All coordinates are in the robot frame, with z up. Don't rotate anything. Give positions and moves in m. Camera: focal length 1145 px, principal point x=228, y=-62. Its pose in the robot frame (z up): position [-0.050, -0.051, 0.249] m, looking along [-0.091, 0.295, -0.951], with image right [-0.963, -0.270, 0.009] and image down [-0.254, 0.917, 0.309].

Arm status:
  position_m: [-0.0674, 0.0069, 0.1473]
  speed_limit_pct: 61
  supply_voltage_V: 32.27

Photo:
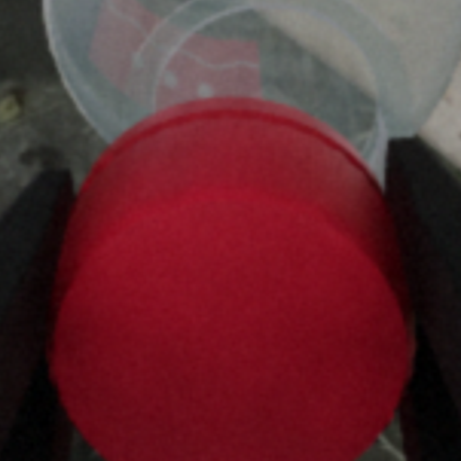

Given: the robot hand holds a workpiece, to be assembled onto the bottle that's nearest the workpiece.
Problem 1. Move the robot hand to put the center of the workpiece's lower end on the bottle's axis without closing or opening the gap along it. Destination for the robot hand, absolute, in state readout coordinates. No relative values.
[-0.0705, 0.0021, 0.1473]
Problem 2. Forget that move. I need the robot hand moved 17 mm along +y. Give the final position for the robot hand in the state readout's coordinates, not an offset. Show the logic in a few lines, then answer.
Now at [-0.0674, 0.0069, 0.1473]
Move by [0.0000, 0.0170, 0.0000]
x: -0.0674 + 0.0000 = -0.0674
y: 0.0069 + 0.0170 = 0.0239
z: 0.1473 + 0.0000 = 0.1473
Answer: [-0.0674, 0.0239, 0.1473]
